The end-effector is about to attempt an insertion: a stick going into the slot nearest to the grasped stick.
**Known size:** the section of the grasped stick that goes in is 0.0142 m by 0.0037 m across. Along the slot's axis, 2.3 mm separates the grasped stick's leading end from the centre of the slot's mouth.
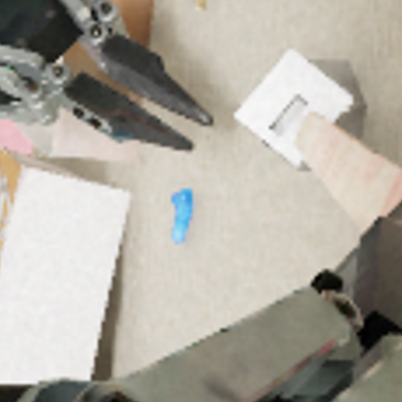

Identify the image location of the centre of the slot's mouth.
(288, 115)

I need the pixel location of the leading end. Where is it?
(305, 128)

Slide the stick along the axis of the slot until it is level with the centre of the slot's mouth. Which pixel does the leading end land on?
(305, 129)

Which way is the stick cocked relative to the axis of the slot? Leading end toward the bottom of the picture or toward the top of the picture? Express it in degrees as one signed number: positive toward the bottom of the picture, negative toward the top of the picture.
-12

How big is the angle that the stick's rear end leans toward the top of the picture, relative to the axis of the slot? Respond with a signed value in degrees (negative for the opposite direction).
-12

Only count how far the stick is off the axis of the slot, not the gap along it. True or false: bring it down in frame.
False

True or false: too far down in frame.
True

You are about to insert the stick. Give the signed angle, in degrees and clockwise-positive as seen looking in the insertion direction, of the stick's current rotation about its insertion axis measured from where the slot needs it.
-16°

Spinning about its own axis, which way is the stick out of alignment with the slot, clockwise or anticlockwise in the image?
It's out anticlockwise.
